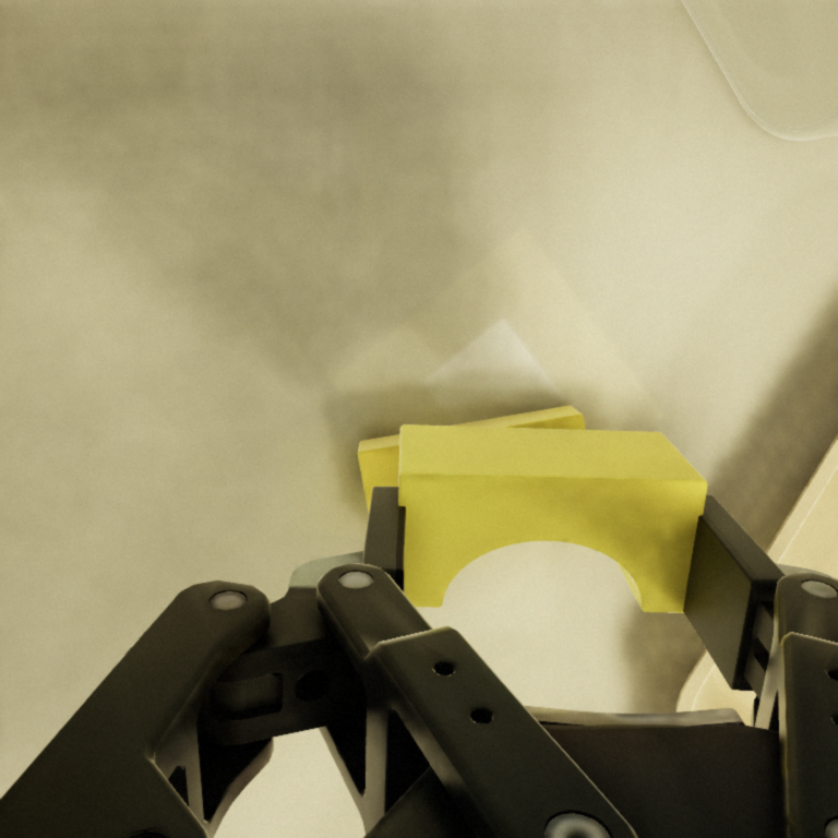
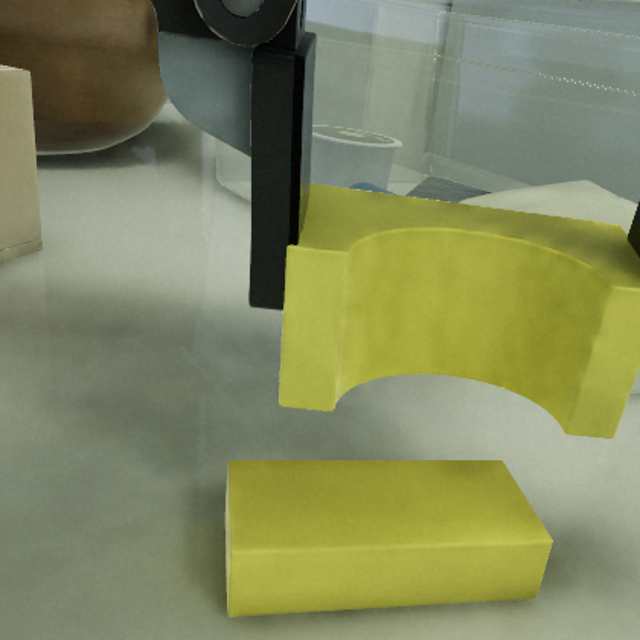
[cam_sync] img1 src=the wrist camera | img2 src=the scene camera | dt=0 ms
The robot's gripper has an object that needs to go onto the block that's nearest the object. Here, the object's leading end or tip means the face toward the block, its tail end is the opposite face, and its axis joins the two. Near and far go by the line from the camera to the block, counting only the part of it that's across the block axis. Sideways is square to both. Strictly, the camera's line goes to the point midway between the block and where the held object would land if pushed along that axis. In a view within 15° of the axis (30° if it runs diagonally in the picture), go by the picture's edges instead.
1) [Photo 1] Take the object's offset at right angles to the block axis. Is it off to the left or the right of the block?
right
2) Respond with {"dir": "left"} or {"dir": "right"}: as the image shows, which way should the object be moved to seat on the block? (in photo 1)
{"dir": "left"}
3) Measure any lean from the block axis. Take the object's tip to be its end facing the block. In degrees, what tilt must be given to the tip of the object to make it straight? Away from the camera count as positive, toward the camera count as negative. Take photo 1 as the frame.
+6°
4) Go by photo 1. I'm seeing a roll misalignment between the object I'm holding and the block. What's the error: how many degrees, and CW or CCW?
11° CW
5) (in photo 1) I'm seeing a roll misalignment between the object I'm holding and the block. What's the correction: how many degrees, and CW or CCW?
11° CCW
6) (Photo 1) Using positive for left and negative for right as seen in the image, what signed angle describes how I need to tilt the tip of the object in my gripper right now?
5°
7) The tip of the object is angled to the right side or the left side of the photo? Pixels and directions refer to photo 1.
It is angled to the right side.
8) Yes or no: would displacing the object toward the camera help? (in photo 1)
No
